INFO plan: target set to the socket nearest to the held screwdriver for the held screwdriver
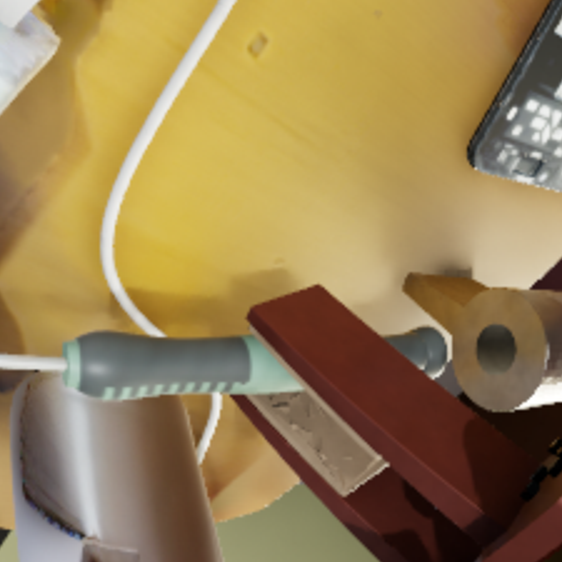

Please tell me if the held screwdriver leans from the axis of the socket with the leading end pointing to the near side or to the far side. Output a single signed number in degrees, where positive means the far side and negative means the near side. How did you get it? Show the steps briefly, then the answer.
If it were straight, the held screwdriver would be seen about 46° from end-on
It's seen about 43° from end-on
Its back end leans 46 - 43 = 3° to the near side, so its leading end points to the far side
So: 3

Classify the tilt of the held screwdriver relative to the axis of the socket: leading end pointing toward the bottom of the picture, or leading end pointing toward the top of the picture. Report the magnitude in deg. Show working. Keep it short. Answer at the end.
Leading end at (433, 351)
50 mm back along its center line: (278, 362)
If it were straight, that would be at (271, 350)
The difference has a component of 11.8 px toward the bottom of the picture
At about 4.41 px/mm, that's 11.8 / 4.41 = 2.7 mm
Its back end leans asin(2.7 / 50) = 3° that way, so its leading end points toward the top of the picture
So: 3° up

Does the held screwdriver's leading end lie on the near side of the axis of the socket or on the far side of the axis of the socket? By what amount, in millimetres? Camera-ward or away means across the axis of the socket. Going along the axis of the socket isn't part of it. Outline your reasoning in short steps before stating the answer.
Leading end at (433, 351), socket at (495, 349)
Gap along the axis ≈ 26.6 mm
Pushed straight in, it lands at (495, 349)
Its miss has a component of 0.5 px to the far side
Scale that way ≈ 2.45 px/mm
Offset = 0.5 / 2.45 = 0.2 mm
So: 0.2 mm to the far side
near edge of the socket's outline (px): (516, 348)
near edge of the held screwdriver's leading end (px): (451, 351)
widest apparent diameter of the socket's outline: 52 px
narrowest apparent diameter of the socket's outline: 40 px
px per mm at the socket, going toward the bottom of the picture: 3.2
